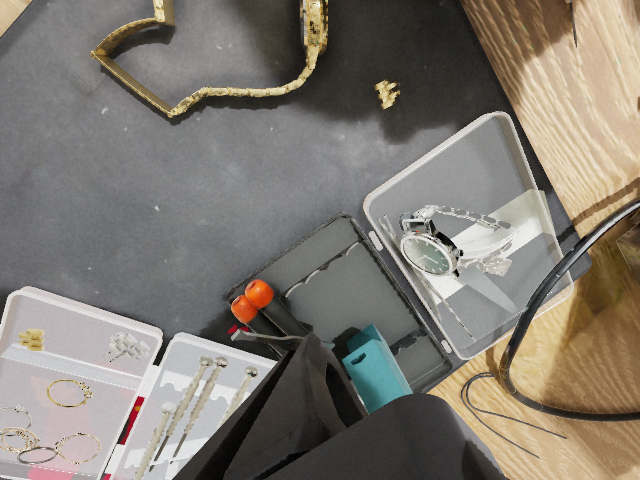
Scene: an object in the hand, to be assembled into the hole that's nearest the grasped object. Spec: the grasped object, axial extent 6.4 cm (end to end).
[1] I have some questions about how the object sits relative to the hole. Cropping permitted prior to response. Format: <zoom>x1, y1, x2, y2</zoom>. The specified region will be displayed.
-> <zoom>290, 300, 390, 400</zoom>
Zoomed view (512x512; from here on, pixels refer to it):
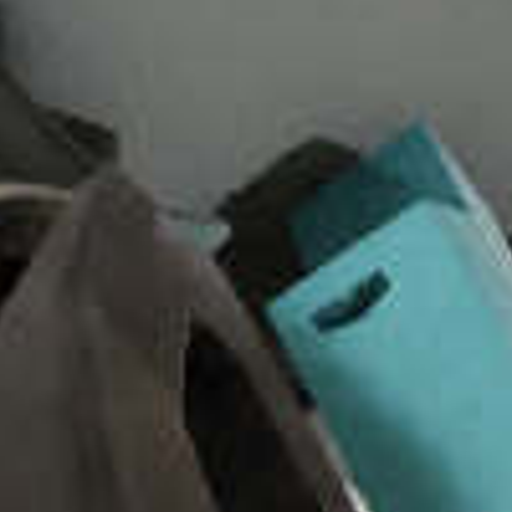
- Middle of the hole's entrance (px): (352, 305)
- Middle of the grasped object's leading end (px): (205, 252)
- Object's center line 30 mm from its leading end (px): (28, 225)
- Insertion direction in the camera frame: [0.46, 0.35, 0.82]
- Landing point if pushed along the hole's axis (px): (275, 265)
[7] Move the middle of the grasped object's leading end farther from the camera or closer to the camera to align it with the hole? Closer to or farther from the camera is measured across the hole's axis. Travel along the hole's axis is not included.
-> Closer
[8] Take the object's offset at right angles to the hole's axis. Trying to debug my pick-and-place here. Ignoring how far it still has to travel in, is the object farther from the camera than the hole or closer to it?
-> Farther
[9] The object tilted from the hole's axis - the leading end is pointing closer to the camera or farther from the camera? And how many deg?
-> 0 degrees
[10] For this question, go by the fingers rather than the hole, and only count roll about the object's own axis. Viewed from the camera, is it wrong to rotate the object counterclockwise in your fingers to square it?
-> Yes
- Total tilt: 1 degree
